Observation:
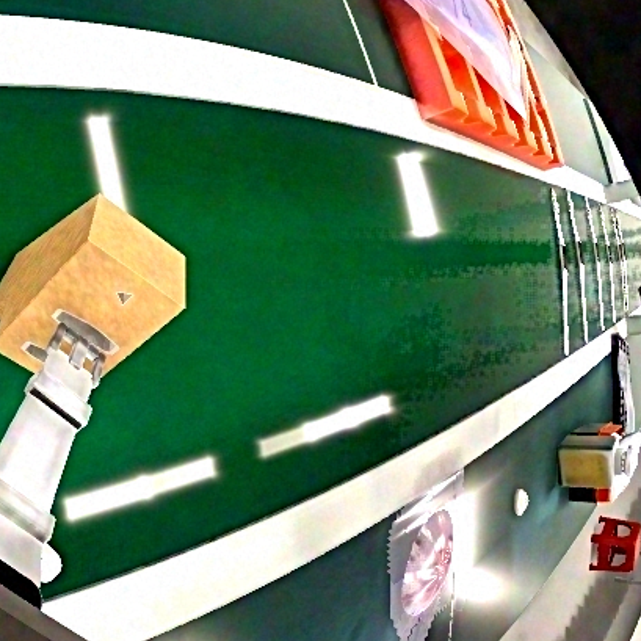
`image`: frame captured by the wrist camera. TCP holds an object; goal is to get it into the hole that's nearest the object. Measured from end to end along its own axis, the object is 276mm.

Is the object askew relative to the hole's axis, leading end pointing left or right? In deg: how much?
7° right
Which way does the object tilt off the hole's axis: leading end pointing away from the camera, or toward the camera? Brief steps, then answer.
Leading end at [83, 340]
50 mm back along its center line: [43, 427]
If it were straight, that would be at [59, 457]
The difference has a component of 21.7 px toward the camera
At about 2.09 px/mm, that's 21.7 / 2.09 = 10.4 mm
Its rear end leans asin(10.4 / 50) = 12° that way, so its leading end points away from the camera
=> away
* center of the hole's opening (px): [87, 331]
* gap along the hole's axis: 5.3 mm
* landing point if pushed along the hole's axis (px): [85, 330]
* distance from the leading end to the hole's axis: 0.8 mm
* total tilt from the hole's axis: 14°
